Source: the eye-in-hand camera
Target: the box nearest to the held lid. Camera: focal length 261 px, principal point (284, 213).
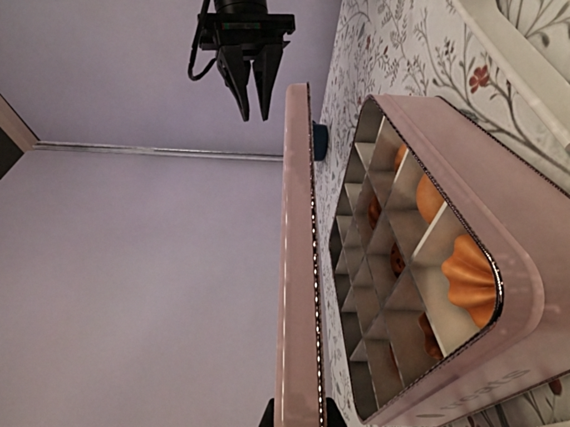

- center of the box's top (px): (362, 253)
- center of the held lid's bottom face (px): (309, 271)
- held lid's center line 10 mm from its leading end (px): (295, 271)
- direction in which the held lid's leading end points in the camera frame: [1.00, -0.01, -0.06]
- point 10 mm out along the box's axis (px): (349, 252)
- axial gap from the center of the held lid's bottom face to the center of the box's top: 41 mm
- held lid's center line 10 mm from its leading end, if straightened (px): (295, 271)
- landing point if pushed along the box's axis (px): (367, 273)
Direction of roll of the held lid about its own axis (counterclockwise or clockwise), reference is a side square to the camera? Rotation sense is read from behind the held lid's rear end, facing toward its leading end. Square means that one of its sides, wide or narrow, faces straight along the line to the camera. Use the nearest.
counterclockwise
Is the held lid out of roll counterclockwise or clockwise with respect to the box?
clockwise
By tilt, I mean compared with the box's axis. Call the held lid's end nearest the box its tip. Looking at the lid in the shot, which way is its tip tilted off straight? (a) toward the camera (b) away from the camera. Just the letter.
a
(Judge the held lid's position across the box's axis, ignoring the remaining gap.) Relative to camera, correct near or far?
Far
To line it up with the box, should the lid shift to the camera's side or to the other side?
the other side
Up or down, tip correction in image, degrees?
Down 2°
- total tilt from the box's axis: 6°
